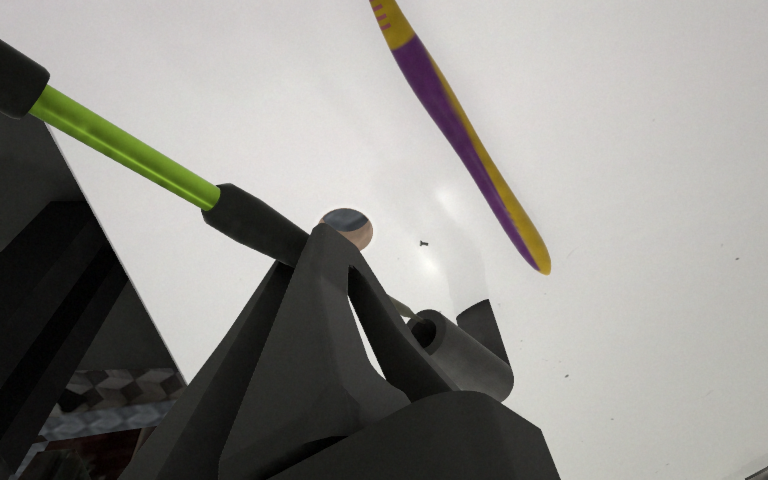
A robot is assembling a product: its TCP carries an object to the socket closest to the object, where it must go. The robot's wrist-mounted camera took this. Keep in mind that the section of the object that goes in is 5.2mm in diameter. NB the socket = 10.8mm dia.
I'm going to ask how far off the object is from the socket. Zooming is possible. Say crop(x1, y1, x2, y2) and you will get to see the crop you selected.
crop(370, 270, 470, 370)
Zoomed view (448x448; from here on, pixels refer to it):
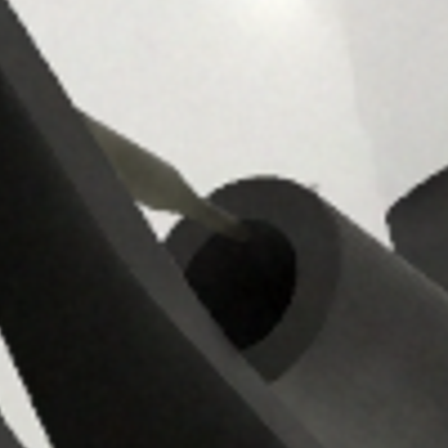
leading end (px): (248, 238)
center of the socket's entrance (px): (236, 286)
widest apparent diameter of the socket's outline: 145 px
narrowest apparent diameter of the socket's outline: 108 px
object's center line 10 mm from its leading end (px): (174, 195)
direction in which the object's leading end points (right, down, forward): [0.59, 0.42, 0.69]
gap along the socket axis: 0.18 cm
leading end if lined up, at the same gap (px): (223, 277)
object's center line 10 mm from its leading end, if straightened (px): (171, 183)
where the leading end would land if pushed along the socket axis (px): (261, 247)
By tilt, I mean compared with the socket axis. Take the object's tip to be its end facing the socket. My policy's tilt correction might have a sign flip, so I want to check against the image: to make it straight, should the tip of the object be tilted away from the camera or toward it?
The tip should be tilted toward the camera.
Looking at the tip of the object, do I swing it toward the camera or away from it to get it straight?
Toward
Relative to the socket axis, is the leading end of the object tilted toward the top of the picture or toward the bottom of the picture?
up
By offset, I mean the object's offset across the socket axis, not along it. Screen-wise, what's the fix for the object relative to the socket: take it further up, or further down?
Take it further down on the screen.
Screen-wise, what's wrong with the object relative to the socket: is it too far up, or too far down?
It's too far up on the screen.
